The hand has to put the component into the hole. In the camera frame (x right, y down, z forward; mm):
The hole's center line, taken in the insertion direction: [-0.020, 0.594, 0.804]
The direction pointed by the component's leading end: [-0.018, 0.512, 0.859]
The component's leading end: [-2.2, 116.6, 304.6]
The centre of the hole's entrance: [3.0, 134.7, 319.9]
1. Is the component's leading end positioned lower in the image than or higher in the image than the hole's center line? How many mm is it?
Higher, 5.4 mm
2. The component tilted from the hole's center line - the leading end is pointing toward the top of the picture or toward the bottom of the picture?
Up
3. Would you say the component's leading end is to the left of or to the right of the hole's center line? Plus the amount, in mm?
Left, 5.7 mm
